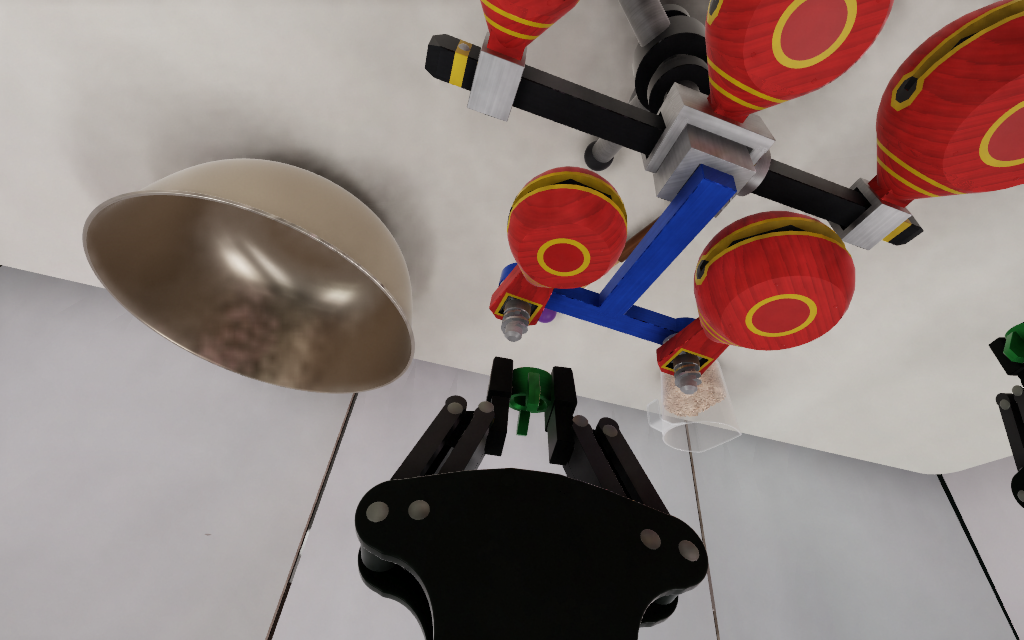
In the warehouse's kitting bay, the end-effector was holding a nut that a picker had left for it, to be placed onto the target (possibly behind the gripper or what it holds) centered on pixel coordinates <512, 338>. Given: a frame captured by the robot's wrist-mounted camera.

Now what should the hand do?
Tilt the nut's rear end 4° toward the viewer, pivoting on its leading end. Move the nut 8.7 mm to the left and 4.9 mm toward the viewer. Then slide it straight on.
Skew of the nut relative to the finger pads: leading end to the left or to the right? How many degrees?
1° right
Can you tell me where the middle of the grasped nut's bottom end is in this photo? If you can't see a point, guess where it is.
(530, 377)
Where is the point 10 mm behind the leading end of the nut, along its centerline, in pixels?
(528, 401)
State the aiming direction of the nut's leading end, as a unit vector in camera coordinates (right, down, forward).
[0.12, -0.82, 0.56]
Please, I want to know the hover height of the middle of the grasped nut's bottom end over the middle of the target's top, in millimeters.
13.7
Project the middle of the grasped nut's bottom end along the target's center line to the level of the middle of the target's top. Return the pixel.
(533, 348)
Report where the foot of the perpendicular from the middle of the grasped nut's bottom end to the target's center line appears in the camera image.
(509, 368)
